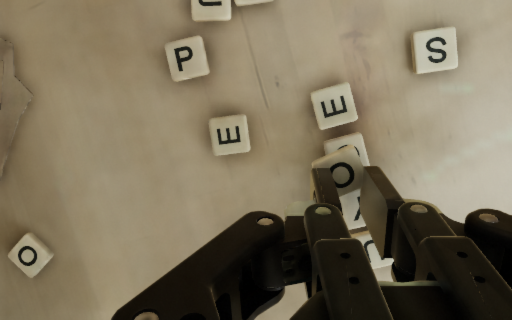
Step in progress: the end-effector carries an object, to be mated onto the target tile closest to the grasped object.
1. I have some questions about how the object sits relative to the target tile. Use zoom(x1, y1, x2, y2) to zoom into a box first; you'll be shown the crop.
zoom(280, 90, 390, 200)
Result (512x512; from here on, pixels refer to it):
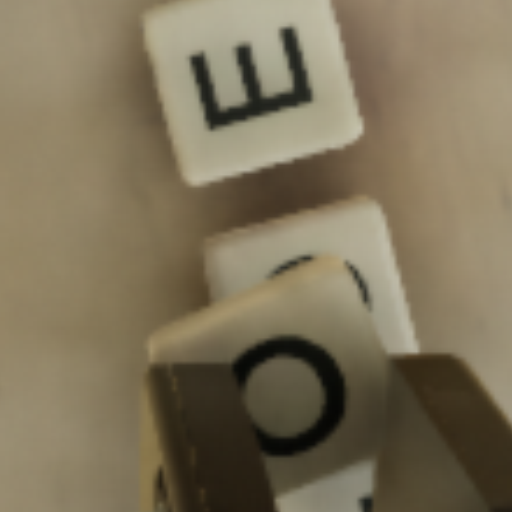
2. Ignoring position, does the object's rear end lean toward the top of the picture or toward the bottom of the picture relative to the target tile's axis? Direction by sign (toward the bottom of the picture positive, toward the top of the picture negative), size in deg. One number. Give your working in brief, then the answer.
Leading end at [277, 377]
10 mm back along its center line: [302, 423]
If it were straight, that would be at [288, 396]
The difference has a component of 28.0 px toward the bottom of the picture
At about 11.42 px/mm, that's 28.0 / 11.42 = 2.5 mm
Its rear end leans asin(2.5 / 10) = 14° that way, so its leading end points toward the top of the picture
Final answer: 14
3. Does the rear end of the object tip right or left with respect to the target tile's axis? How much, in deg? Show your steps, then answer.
Leading end at [277, 377]
10 mm back along its center line: [302, 423]
If it were straight, that would be at [288, 396]
The difference has a component of 15.4 px right
At about 11.81 px/mm, that's 15.4 / 11.81 = 1.3 mm
Its rear end leans asin(1.3 / 10) = 7° that way, so its leading end points left
Final answer: 7° right
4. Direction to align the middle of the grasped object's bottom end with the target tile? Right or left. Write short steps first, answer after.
Leading end at [277, 377], target tile at [311, 307]
Gap along the axis ≈ 25.2 mm
Pushed straight on, it lands at [255, 337]
Its miss has a component of 55.3 px left
Scale that way ≈ 9.74 px/mm
Offset = 55.3 / 9.74 = 5.7 mm
Final answer: Right
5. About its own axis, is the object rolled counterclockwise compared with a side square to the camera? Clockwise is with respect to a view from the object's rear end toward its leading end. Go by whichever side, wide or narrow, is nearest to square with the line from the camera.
No
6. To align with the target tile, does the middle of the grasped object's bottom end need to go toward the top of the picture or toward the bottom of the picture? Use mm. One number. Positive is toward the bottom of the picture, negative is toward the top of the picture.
-3.3
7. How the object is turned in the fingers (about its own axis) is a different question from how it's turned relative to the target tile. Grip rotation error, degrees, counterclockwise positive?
+25°
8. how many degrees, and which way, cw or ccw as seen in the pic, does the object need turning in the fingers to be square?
25° cw
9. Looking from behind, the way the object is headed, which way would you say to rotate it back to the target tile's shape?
Clockwise.
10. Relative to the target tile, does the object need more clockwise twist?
Yes.
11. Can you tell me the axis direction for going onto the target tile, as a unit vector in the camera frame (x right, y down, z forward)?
[0.12, -0.14, 0.98]
